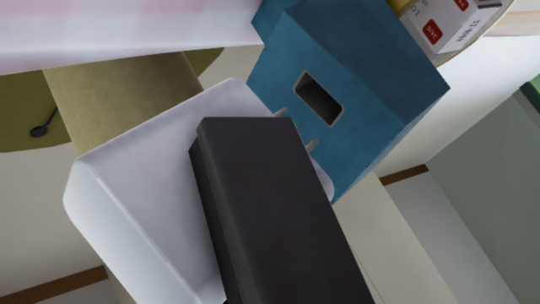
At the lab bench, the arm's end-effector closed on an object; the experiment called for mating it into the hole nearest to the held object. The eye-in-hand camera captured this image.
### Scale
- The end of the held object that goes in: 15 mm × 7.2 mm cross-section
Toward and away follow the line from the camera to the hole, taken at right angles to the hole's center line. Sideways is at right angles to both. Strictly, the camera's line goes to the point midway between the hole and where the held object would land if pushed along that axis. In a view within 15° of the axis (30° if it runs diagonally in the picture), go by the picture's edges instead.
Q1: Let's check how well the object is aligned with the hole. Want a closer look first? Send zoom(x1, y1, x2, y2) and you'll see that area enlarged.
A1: zoom(130, 20, 370, 260)
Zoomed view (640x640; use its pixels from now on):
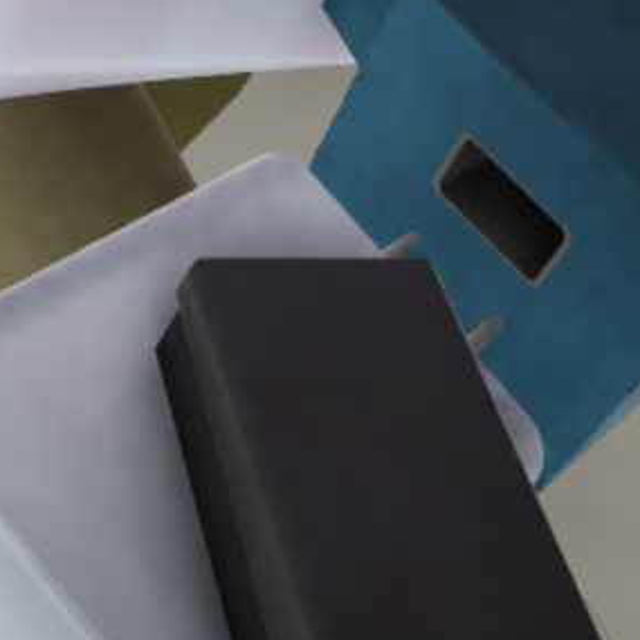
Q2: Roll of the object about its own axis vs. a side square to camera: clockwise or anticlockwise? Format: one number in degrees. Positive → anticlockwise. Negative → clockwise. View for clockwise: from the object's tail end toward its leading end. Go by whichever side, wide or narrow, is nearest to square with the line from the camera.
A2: 14
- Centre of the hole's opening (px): (500, 210)
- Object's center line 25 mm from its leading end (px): (301, 391)
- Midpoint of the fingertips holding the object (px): (220, 424)
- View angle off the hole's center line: 41 deg
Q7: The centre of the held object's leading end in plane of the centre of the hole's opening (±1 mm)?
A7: No
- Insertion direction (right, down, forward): [0.63, -0.41, 0.66]
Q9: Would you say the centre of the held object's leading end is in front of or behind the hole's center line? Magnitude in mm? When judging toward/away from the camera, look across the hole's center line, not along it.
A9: In front, 2 mm
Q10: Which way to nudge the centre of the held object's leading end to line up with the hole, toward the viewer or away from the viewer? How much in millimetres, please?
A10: Away, 2 mm
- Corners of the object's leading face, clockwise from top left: (415, 225), (508, 319), (479, 355), (390, 263)
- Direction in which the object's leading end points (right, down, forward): [0.62, -0.43, 0.66]
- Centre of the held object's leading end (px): (447, 291)
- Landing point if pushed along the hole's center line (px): (531, 237)
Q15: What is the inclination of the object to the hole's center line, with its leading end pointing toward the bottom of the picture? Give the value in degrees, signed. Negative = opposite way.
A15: -1
